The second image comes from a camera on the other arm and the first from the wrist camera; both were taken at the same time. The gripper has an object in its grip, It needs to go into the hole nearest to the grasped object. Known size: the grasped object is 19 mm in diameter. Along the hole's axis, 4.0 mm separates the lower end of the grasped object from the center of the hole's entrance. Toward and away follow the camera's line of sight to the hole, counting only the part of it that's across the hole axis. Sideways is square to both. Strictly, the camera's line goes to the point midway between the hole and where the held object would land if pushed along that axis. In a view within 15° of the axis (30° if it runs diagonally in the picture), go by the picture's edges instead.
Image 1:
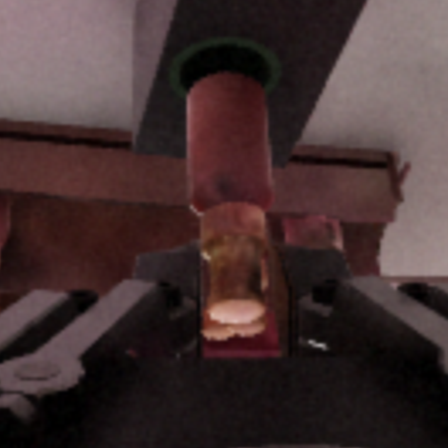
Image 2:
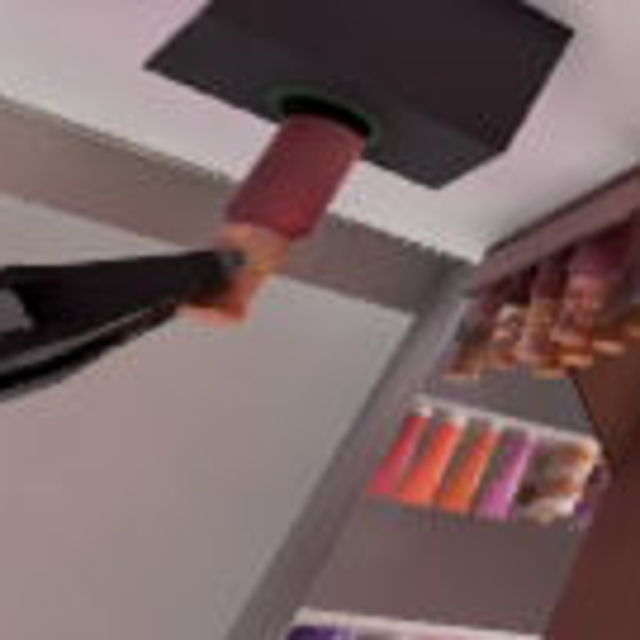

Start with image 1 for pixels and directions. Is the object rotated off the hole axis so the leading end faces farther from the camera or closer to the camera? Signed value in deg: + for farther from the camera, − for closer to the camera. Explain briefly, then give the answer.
If it were straight, the object would be seen about 52° from end-on
It's seen about 54° from end-on
Its back end leans 54 - 52 = 2° farther from the camera, so its leading end points closer to the camera
Final answer: -2

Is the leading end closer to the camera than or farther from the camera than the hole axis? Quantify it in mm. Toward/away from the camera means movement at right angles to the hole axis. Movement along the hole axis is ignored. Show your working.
Image 1: leading end at (225, 92), hole at (224, 74)
Image 2: leading end at (326, 131), hole at (325, 117)
Let g be the gap along the axis, d the offset away from image 1's camera, and s the offset to the right in image 1
s ≈ 0.0 mm
In image 1 it looks 4.4 mm out along the axis: 0.77 g + 0.63 d = 4.4
In image 2 it looks 2.0 mm across the axis (right is positive): 0.99 d - 0.13 s = 2.0
Solving: g = 4.1 mm, d = 2.0 mm
Final answer: Farther, 2.0 mm
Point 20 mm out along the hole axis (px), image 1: (228, 141)
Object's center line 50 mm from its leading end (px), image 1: (237, 279)
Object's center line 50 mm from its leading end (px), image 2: (223, 288)
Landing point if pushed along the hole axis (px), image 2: (334, 120)
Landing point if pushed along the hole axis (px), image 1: (225, 79)
